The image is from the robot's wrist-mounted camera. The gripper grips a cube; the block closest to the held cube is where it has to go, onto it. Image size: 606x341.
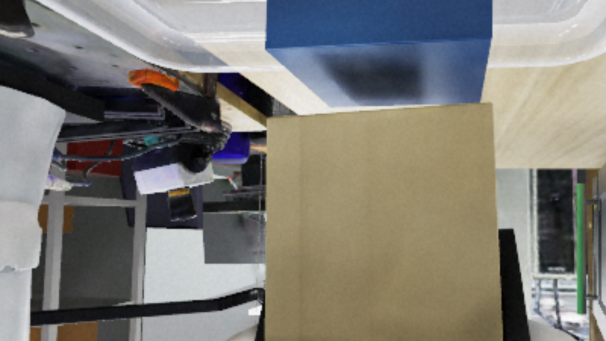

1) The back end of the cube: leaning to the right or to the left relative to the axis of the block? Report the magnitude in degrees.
2° right

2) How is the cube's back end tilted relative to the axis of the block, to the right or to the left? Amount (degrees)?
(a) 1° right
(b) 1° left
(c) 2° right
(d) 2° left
c

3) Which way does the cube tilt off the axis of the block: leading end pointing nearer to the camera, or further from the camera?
further
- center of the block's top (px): (390, 81)
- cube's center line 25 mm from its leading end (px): (393, 226)
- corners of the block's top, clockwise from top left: (262, 49), (493, 37), (481, 104), (329, 108)
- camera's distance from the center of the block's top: 12.6 cm
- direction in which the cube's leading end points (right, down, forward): [-0.02, -1.00, 0.10]
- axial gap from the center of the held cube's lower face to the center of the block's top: 15.9 mm
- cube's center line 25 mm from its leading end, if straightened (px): (390, 226)
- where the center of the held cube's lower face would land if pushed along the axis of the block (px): (393, 80)
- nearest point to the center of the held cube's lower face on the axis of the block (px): (389, 137)
